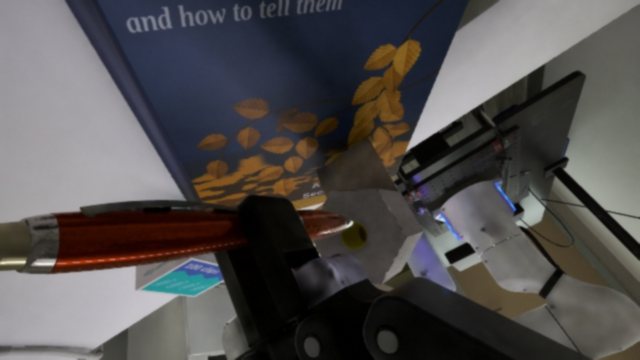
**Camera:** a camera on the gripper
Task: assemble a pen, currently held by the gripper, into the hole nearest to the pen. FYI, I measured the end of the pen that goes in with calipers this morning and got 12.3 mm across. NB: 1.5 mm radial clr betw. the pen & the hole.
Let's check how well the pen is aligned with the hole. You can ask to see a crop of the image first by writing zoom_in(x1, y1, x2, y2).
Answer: zoom_in(300, 170, 400, 270)
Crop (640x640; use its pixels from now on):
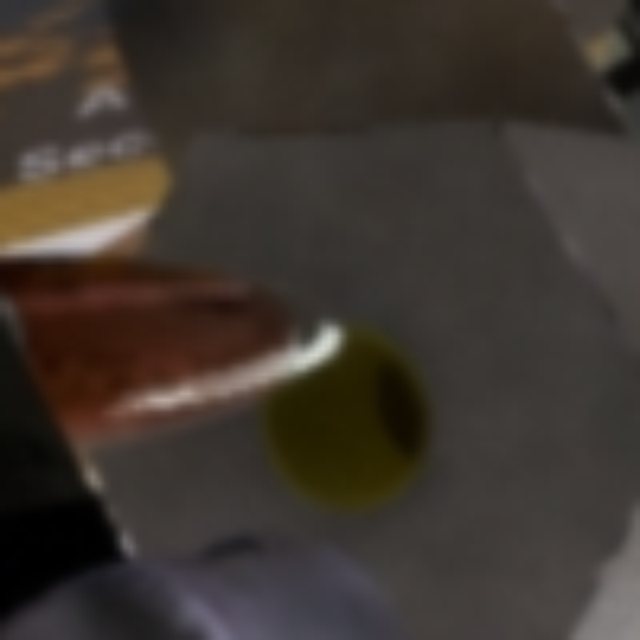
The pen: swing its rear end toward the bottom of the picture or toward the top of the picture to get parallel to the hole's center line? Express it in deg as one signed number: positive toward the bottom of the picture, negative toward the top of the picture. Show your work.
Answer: Leading end at (323, 332)
30 mm back along its center line: (142, 344)
If it were straight, that would be at (146, 353)
The difference has a component of 9.1 px toward the top of the picture
At about 14.16 px/mm, that's 9.1 / 14.16 = 0.6 mm
Its rear end leans asin(0.6 / 30) = 1° that way, so its leading end points toward the bottom of the picture
=> +1
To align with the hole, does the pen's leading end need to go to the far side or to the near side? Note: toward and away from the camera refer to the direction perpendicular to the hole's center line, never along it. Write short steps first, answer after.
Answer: Leading end at (323, 332), hole at (344, 417)
Gap along the axis ≈ 14.6 mm
Pushed straight in, it lands at (390, 325)
Its miss has a component of 61.9 px to the near side
Scale that way ≈ 10.04 px/mm
Offset = 61.9 / 10.04 = 6.2 mm
=> Far side
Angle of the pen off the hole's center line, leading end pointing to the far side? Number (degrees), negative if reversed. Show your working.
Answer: If it were straight, the pen would be seen about 25° from end-on
It's seen about 25° from end-on
Its rear end leans 25 - 25 = 0°
=> 0
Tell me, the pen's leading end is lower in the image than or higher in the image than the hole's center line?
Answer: Higher
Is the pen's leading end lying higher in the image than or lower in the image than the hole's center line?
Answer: Higher
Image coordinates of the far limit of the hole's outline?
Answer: (270, 429)
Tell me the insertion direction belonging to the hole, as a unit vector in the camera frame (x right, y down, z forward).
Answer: [0.51, 0.07, 0.86]
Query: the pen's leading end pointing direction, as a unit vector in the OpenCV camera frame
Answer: [0.52, 0.09, 0.85]
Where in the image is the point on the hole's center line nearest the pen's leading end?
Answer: (274, 432)
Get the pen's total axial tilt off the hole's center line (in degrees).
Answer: 1
